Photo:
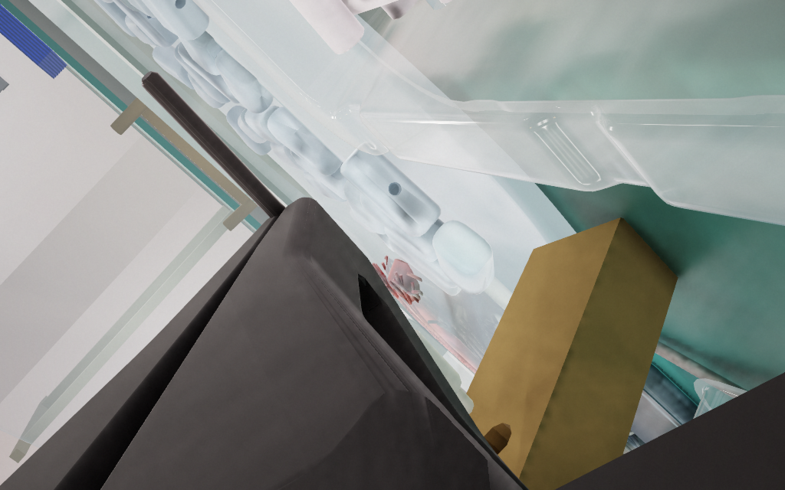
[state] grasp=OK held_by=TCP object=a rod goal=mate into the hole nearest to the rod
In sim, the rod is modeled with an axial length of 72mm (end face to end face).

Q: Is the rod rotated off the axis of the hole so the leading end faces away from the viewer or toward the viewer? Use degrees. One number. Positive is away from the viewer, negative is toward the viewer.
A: 17
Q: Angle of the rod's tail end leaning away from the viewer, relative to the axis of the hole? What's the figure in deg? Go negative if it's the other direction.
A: -17
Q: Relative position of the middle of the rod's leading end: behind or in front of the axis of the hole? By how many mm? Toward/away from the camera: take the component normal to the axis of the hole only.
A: 1.6 mm behind
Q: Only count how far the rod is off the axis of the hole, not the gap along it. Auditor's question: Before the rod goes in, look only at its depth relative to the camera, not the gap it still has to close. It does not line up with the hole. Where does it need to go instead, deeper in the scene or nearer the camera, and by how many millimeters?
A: Nearer the camera, 1.6 mm
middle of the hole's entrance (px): (494, 440)
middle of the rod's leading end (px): (466, 409)
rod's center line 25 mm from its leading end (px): (380, 319)
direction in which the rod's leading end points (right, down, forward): [0.54, 0.63, 0.56]
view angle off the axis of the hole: 58°
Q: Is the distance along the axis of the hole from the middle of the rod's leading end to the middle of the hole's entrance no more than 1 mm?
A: no
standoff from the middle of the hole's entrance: 6.7 mm
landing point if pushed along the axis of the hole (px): (494, 433)
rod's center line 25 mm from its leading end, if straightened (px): (355, 310)
